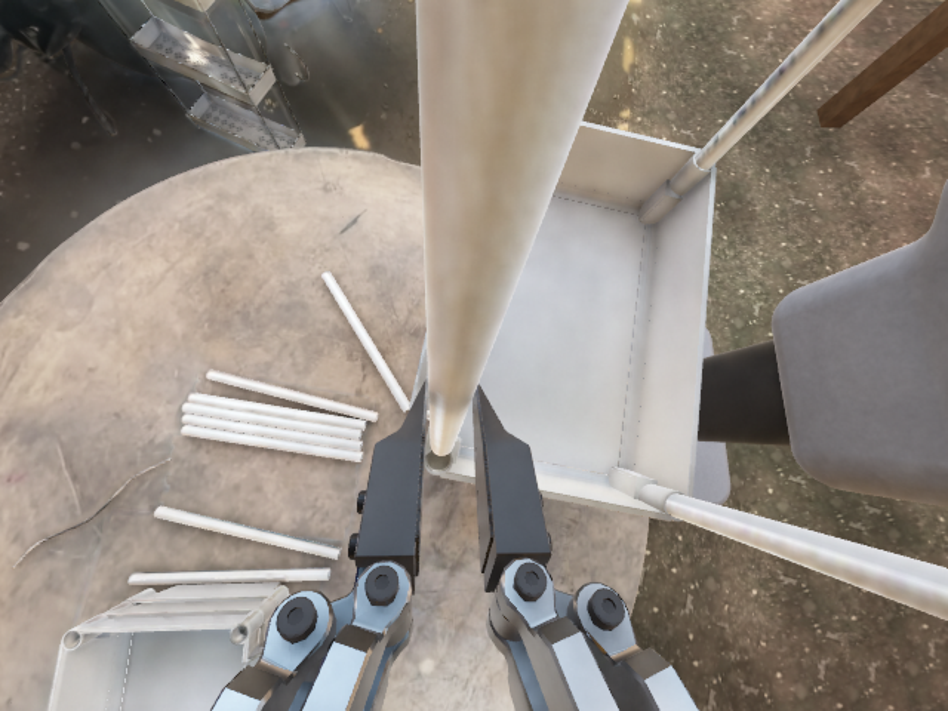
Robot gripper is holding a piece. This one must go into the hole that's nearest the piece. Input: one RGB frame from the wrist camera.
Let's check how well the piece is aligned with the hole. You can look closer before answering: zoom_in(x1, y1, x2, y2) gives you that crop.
zoom_in(370, 360, 520, 510)
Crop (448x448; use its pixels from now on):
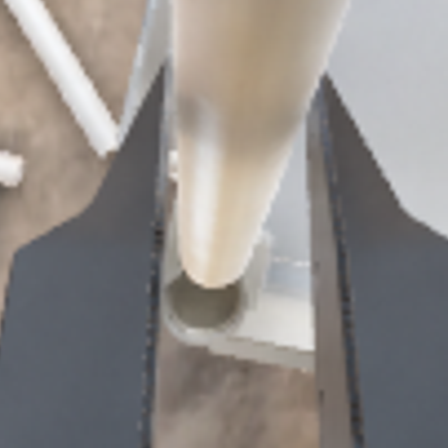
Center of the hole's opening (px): (203, 300)
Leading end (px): (214, 251)
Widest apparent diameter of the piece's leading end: 72 px
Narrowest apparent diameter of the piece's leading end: 70 px
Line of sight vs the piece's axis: 8 degrees
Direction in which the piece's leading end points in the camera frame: [-0.10, 0.36, 0.93]
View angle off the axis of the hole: 5 degrees
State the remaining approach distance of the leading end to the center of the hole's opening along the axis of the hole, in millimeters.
Unclear from nearly end-on: roughly 0 to 6 mm. A look from the side would help.
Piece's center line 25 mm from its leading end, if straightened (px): (214, 257)
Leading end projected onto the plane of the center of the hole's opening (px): (215, 251)
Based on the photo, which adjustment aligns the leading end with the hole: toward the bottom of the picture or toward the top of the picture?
Down
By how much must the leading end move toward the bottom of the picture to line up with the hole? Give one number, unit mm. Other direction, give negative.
9.7
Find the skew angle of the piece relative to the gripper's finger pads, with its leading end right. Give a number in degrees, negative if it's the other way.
0
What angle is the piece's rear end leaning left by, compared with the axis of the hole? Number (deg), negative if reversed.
-1
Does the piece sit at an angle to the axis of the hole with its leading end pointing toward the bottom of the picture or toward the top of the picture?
Down
